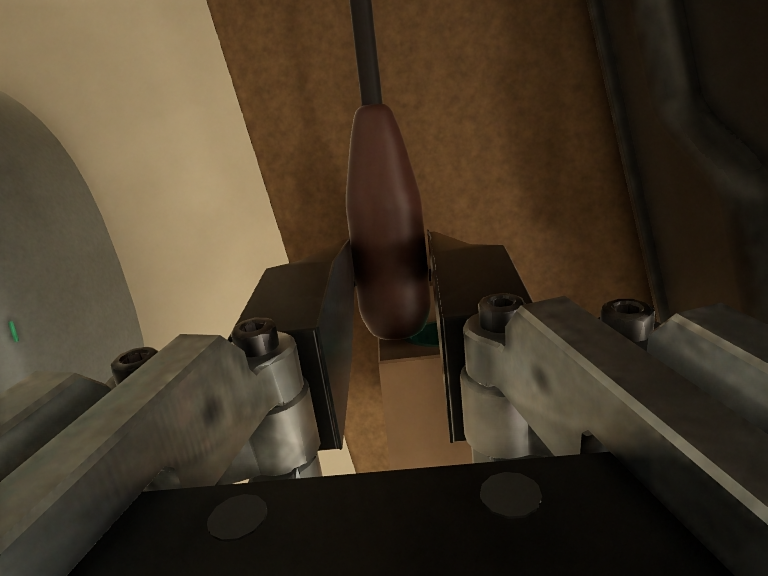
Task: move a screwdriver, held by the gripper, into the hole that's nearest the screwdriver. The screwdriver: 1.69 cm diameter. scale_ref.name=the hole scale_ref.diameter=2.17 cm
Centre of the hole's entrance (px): [455, 331]
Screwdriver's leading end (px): [398, 333]
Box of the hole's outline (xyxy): [409, 319, 503, 345]
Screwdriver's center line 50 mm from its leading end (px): [373, 114]
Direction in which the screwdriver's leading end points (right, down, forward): [0.11, 0.97, 0.24]
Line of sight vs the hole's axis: 75°
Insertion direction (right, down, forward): [0.11, 0.98, 0.17]
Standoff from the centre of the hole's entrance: 0.5 mm
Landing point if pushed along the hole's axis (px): [398, 335]

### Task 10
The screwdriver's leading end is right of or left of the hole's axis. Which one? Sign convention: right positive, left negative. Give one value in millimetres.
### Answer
-13.5

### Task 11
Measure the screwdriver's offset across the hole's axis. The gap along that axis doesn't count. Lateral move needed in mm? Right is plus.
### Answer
13.5 mm

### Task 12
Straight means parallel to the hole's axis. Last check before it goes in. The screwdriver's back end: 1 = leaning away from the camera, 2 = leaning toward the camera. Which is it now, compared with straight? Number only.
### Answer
2
